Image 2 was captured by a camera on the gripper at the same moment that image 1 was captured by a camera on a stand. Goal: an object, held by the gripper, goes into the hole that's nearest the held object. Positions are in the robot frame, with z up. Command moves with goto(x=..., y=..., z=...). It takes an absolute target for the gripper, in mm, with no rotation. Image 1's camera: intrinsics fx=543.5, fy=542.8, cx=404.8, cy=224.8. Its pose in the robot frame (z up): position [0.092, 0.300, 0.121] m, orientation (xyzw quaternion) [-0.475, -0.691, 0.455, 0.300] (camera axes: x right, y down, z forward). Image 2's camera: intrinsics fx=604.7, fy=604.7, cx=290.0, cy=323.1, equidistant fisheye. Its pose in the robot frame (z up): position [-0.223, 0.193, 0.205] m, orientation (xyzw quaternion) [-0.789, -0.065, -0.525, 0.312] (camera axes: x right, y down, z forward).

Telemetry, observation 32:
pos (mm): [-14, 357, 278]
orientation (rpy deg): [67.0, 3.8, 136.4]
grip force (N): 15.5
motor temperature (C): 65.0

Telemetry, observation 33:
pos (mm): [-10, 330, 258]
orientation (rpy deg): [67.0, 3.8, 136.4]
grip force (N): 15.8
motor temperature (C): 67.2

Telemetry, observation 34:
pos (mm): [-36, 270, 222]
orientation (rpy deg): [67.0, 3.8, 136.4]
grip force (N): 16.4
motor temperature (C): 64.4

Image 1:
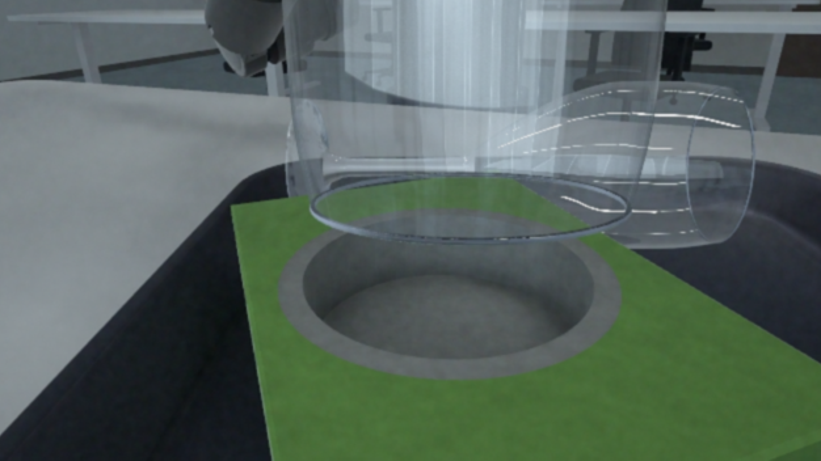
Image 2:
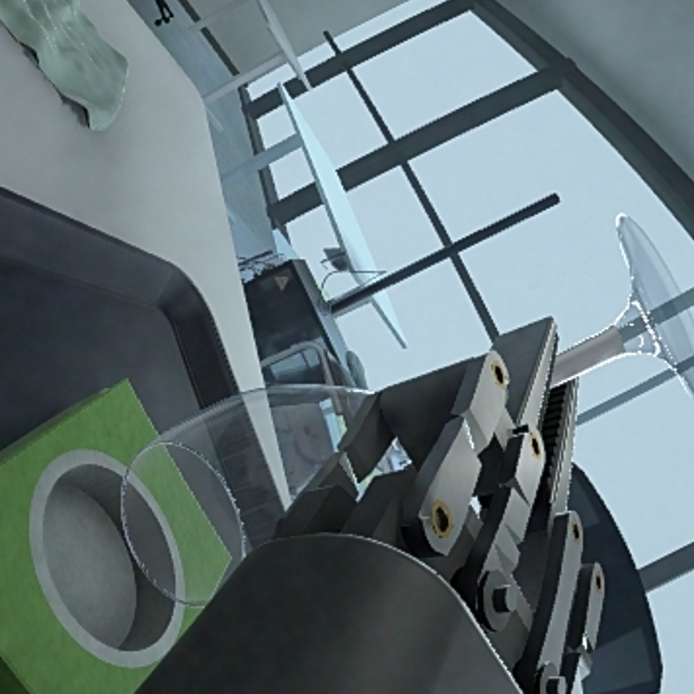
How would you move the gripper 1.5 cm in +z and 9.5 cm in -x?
goto(x=-131, y=270, z=237)
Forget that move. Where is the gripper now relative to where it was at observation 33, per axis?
[-26, -60, -36]
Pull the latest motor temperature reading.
64.4 C
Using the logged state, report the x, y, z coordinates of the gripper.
[-36, 270, 222]
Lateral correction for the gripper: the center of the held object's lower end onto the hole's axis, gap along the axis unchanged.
goto(x=-51, y=261, z=222)
